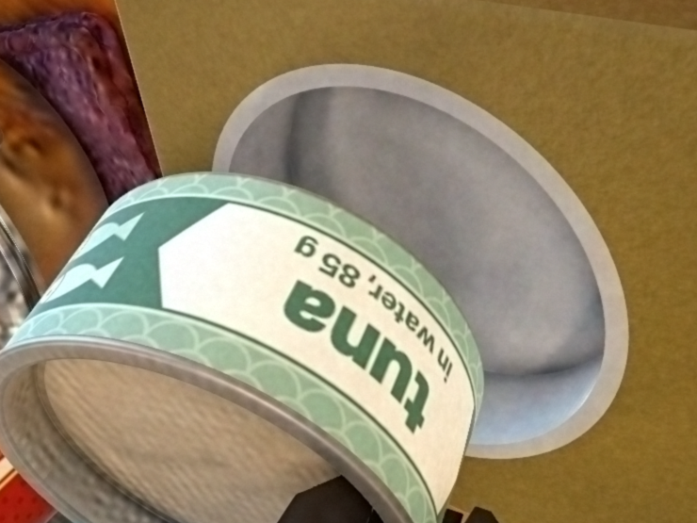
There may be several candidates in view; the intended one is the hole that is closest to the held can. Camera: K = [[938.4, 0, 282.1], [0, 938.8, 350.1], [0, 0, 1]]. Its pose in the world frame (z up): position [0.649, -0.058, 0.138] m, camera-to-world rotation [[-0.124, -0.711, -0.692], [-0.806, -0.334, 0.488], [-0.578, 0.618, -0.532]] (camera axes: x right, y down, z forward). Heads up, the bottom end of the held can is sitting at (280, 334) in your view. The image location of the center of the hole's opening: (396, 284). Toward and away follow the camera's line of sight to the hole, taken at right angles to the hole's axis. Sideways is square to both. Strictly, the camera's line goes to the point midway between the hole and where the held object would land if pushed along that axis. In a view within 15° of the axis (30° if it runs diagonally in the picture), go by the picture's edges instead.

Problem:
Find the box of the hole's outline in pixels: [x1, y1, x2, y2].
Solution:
[226, 86, 603, 444]
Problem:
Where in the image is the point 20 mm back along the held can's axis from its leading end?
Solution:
(227, 437)
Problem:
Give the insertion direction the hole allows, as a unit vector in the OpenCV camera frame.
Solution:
[0.58, -0.62, 0.53]
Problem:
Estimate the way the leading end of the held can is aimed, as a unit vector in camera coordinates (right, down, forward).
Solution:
[0.38, -0.74, 0.56]
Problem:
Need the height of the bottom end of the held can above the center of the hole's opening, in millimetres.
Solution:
18
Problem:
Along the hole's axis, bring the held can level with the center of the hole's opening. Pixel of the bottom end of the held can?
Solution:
(345, 265)
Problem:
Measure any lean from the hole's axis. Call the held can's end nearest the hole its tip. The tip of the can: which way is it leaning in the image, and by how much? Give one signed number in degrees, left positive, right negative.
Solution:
13.4°
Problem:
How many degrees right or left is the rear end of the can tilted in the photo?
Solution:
13.4° right.
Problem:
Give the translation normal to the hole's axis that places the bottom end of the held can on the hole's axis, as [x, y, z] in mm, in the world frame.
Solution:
[-0.3, -9.6, 0.0]
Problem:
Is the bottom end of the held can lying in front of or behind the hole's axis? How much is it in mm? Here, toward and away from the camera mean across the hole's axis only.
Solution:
5 mm behind
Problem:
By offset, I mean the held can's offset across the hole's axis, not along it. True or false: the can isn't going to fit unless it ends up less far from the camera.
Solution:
True
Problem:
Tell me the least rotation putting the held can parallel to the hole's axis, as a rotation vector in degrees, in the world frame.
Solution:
[-12, 6, 0]
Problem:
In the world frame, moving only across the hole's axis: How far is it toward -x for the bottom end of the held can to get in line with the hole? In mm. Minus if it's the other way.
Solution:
0
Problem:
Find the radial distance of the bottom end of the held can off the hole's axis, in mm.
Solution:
10
